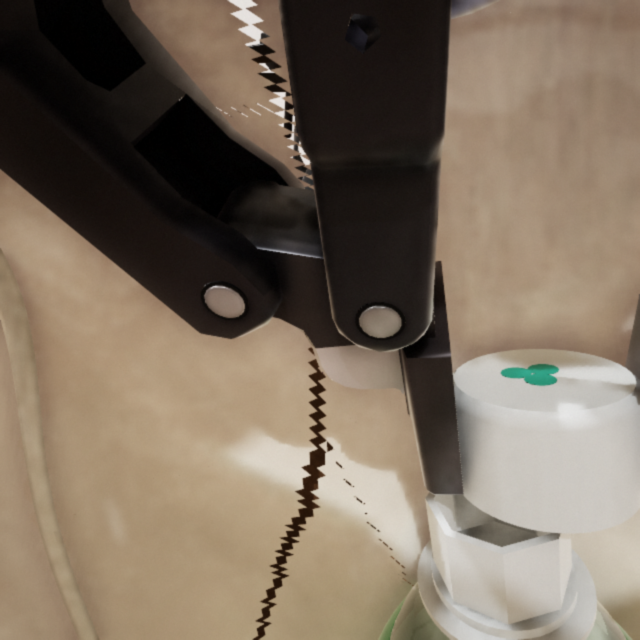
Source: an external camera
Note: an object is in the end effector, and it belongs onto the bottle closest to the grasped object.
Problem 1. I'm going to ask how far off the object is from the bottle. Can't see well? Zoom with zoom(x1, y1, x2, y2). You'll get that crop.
zoom(250, 250, 640, 640)
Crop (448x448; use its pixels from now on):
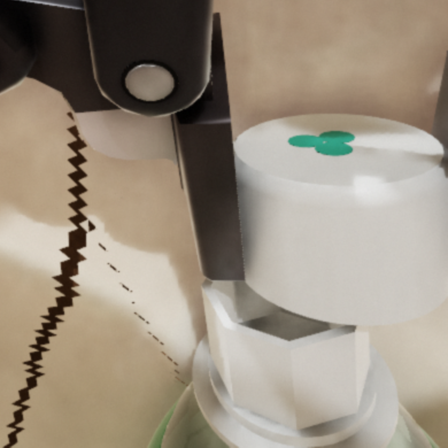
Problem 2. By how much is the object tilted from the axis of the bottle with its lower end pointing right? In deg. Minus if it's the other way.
0
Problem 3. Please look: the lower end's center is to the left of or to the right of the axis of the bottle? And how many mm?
7.8 mm right
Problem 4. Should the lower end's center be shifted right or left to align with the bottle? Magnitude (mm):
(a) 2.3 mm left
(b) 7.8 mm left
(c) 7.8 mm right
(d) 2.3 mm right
b
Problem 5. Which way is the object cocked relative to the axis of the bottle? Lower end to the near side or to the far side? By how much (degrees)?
6° to the near side
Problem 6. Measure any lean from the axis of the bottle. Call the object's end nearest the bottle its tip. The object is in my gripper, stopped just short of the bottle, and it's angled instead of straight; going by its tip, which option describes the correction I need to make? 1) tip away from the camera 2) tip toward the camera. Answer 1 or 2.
1
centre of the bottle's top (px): (281, 285)
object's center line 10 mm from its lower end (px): (332, 200)
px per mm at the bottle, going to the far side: 4.4
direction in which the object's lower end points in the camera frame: [0.14, 0.96, 0.24]
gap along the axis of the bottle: 3.7 mm
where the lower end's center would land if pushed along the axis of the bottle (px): (335, 278)
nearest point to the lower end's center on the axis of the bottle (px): (280, 266)
